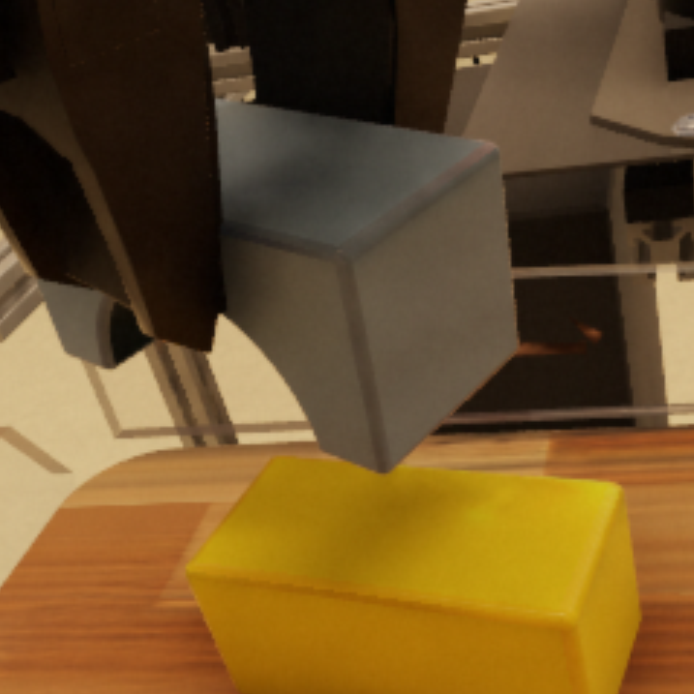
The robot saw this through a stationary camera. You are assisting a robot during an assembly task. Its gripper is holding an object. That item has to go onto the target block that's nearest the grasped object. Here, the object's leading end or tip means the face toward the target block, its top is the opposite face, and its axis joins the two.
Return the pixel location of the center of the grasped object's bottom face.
[282, 355]
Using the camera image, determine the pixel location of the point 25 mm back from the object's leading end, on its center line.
[239, 187]
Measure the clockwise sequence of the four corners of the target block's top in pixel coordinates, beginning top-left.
[270, 450], [626, 477], [571, 622], [176, 568]
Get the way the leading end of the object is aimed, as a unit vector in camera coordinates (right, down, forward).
[0.12, 0.80, 0.59]
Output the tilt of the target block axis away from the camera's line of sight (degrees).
52 degrees
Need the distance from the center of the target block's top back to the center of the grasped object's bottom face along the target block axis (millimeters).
27 mm
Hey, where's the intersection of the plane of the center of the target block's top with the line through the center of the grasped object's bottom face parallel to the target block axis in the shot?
[332, 506]
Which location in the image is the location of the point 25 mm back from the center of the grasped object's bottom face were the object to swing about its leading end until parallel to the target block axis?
[226, 185]
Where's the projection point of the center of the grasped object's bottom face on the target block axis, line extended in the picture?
[353, 366]
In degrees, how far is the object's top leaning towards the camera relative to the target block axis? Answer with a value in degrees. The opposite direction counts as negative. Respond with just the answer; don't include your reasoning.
4
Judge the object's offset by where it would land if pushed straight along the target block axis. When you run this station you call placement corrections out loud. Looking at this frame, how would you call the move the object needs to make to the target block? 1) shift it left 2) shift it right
2
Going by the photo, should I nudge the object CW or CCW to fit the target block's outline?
Nudge it 14° CCW.
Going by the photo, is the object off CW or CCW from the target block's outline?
It's off 14° CW.
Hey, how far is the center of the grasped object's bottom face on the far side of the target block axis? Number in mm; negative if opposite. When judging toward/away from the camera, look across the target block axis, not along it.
9
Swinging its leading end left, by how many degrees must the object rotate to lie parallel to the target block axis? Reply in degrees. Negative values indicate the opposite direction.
-3
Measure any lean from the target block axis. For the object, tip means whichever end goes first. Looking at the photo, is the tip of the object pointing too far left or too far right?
It's pointing too far left.
